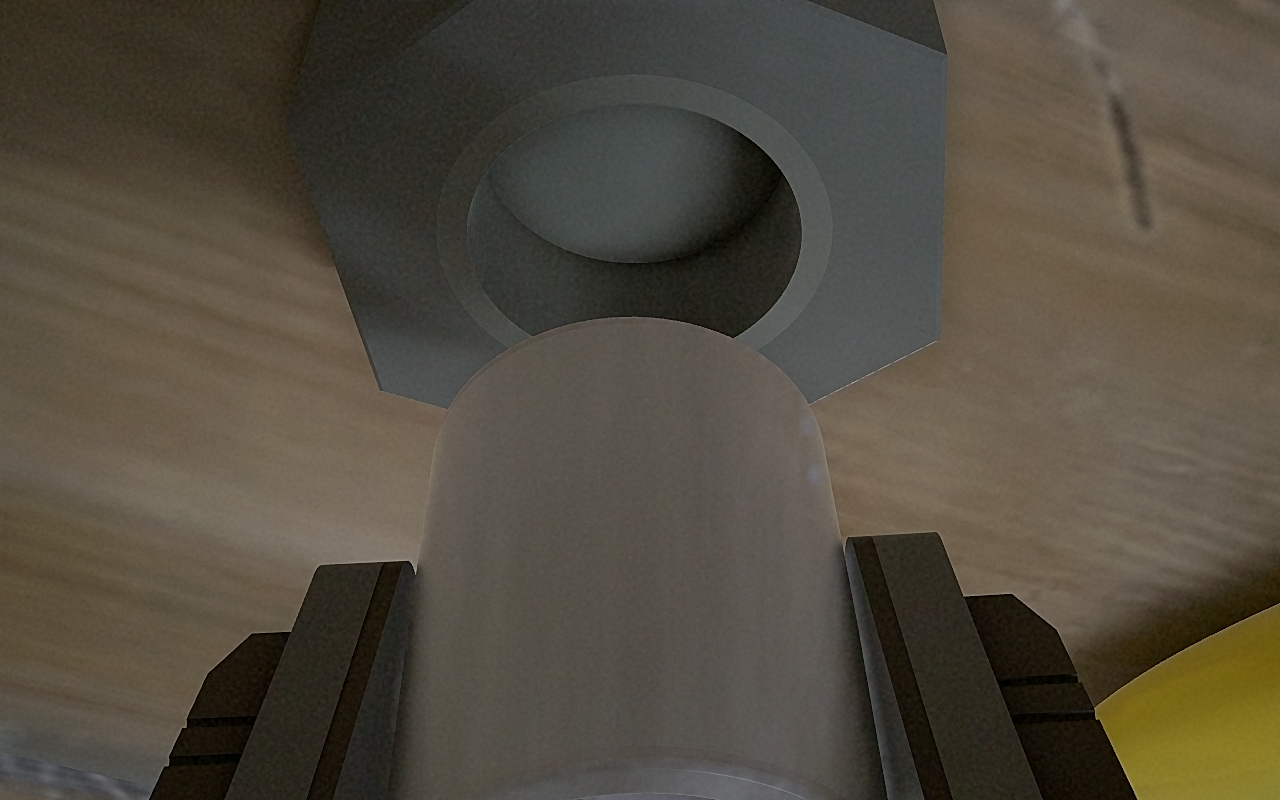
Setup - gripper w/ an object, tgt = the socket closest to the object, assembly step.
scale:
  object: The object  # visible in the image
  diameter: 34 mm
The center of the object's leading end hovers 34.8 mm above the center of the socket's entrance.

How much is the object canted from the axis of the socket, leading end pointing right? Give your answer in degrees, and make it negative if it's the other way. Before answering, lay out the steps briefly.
Leading end at (629, 472)
30 mm back along its center line: (635, 754)
If it were straight, that would be at (627, 781)
The difference has a component of 8.3 px right
At about 13.93 px/mm, that's 8.3 / 13.93 = 0.6 mm
Its rear end leans asin(0.6 / 30) = 1° that way, so its leading end points left
Answer: -1
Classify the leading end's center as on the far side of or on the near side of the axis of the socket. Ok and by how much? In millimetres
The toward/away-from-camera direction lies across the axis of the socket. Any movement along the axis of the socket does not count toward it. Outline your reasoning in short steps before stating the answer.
Leading end at (629, 472), socket at (634, 243)
Gap along the axis ≈ 34.8 mm
Pushed straight in, it lands at (630, 219)
Its miss has a component of 24.0 px to the near side
Scale that way ≈ 7.5 px/mm
Offset = 24.0 / 7.5 = 3.2 mm
Answer: 3.2 mm to the near side
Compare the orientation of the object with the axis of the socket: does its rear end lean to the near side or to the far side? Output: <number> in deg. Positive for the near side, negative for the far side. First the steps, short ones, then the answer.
If it were straight, the object would be seen about 48° from end-on
It's seen about 42° from end-on
Its rear end leans 48 - 42 = 6° to the near side, so its leading end points to the far side
Answer: 6
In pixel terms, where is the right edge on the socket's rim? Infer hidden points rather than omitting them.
(801, 244)
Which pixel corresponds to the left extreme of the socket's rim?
(467, 242)
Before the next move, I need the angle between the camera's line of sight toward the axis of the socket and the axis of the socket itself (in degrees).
40
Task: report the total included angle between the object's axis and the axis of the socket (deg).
7
